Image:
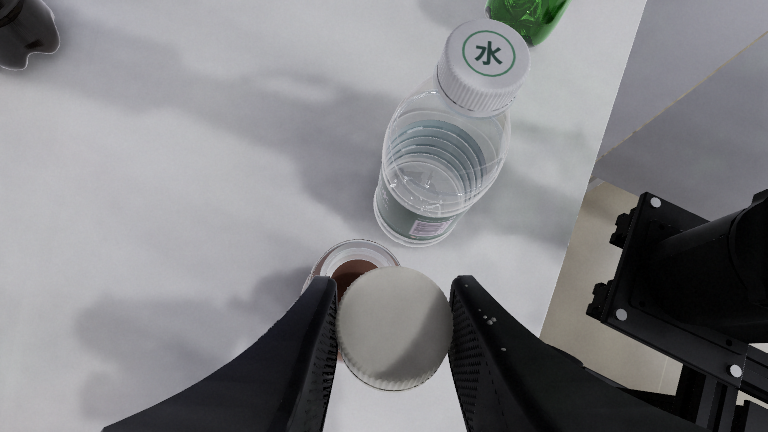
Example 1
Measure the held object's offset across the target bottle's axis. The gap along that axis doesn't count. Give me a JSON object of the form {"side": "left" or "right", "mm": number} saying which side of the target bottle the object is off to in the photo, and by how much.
{"side": "right", "mm": 9.8}
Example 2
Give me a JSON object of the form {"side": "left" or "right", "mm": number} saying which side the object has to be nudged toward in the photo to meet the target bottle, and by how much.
{"side": "left", "mm": 9.8}
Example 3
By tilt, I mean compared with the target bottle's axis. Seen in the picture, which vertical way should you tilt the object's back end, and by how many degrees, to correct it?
Down, 13°
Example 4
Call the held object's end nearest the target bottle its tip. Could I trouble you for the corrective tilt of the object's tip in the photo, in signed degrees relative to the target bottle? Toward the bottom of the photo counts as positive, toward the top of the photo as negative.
-13°
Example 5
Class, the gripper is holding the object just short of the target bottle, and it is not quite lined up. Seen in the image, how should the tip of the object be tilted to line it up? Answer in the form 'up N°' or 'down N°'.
up 13°
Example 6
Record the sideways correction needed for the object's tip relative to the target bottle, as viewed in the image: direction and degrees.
Left, 4°
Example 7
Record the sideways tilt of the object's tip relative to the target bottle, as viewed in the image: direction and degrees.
Right, 4°
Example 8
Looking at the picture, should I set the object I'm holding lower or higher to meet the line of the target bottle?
higher
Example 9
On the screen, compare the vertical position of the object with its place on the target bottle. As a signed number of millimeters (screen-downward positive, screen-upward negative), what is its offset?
+16.9 mm
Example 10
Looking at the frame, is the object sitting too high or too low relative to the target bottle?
Too low
